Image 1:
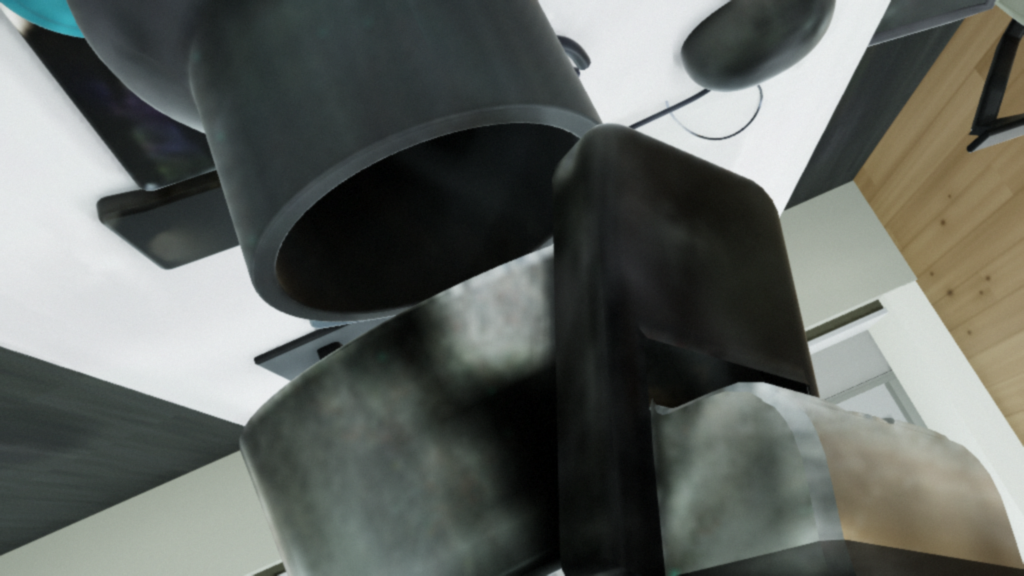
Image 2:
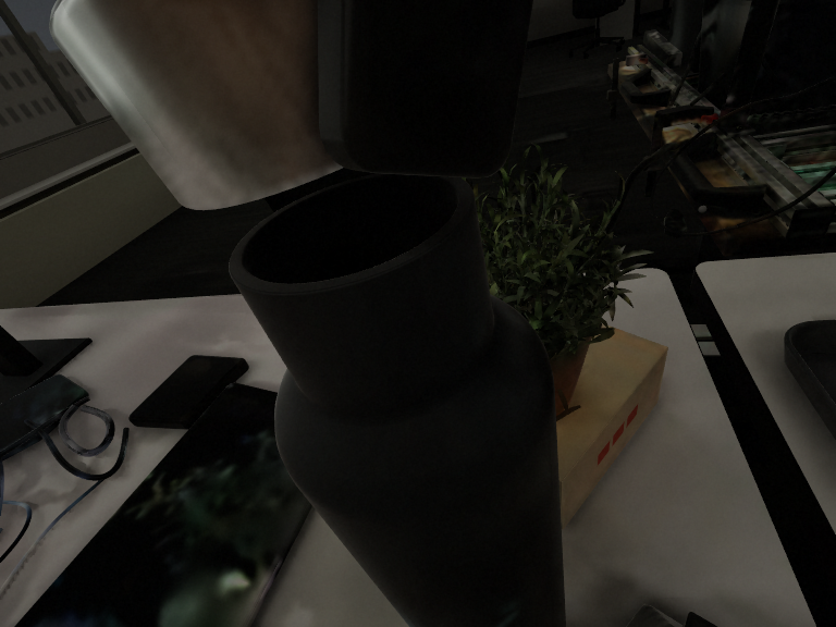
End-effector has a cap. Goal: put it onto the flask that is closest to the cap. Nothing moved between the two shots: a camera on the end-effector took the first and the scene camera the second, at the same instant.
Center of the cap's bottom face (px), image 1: (479, 343)
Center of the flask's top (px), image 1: (443, 232)
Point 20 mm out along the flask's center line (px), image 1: (502, 372)
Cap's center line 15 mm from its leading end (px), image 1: (536, 463)
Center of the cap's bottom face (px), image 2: (338, 122)
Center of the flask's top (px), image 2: (349, 218)
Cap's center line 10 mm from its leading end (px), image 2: (308, 56)
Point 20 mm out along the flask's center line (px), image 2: (309, 107)
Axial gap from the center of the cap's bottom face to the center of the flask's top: 1.67 cm
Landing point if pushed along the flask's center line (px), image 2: (368, 214)
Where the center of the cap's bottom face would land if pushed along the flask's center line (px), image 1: (429, 223)
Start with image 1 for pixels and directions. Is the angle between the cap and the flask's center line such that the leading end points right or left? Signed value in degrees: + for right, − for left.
-3
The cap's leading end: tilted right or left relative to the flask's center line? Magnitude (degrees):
Left, 3 deg
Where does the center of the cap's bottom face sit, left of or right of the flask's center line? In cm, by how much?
Left, 0.11 cm
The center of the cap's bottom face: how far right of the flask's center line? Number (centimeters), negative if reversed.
-0.11
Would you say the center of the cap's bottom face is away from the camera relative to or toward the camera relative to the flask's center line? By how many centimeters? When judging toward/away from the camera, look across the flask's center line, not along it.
Toward, 0.37 cm
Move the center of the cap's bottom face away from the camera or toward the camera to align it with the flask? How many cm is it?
Away, 0.37 cm
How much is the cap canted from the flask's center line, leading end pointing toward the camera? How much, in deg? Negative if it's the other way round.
6
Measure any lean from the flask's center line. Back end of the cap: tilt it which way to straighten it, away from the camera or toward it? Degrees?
Toward the camera, 6°
